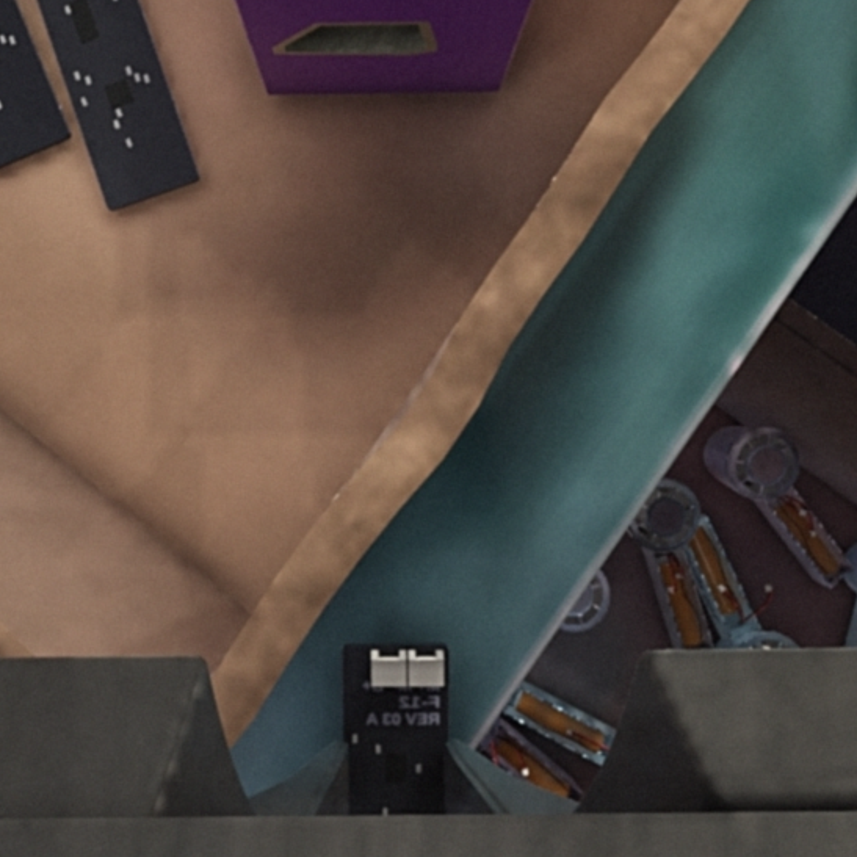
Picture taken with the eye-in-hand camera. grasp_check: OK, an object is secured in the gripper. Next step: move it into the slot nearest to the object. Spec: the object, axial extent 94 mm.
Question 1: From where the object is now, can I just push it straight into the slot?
Not yet. Tilt the object's tail end 10° to the near side, pivoting on its leading end. Move the object 6 mm left and 10 mm to the near side. Then slide it straight in.
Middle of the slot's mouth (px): (354, 40)
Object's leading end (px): (395, 648)
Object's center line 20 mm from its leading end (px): (395, 751)
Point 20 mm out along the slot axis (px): (355, 152)
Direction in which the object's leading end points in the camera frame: [-0.01, -0.99, -0.12]
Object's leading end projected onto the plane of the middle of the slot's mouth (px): (388, 65)
